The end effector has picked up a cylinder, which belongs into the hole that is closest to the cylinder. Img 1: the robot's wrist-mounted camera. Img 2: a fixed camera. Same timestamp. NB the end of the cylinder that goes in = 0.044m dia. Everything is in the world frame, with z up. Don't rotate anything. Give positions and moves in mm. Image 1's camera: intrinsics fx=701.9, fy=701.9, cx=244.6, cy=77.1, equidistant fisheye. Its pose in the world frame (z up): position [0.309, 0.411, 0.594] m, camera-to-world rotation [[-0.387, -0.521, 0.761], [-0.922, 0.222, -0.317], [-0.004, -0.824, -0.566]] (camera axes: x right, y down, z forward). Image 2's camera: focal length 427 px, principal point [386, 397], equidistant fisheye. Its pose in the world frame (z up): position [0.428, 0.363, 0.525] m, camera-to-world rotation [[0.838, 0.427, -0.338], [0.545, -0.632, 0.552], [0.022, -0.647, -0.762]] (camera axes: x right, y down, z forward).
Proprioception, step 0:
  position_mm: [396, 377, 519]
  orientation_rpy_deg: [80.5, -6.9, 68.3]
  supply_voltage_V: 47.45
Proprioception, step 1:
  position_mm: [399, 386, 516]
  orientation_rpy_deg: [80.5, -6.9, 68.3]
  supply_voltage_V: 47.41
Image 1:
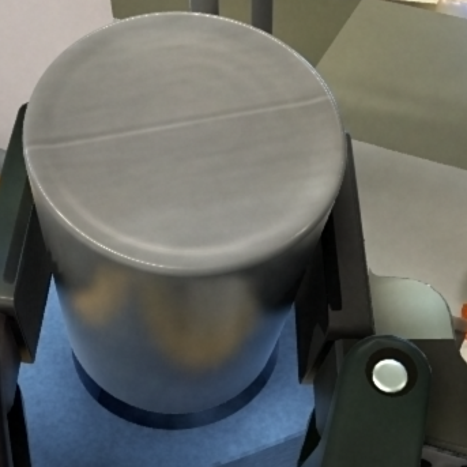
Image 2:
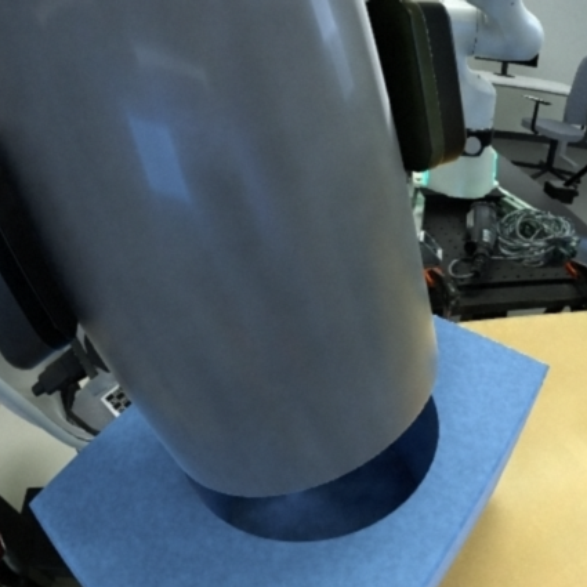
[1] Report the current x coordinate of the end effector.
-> 399 mm
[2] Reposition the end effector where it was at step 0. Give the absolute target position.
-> [396, 377, 519]
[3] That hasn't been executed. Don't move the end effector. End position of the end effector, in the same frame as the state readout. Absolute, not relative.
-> [399, 386, 516]
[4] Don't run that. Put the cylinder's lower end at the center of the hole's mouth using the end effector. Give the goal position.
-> [399, 386, 507]
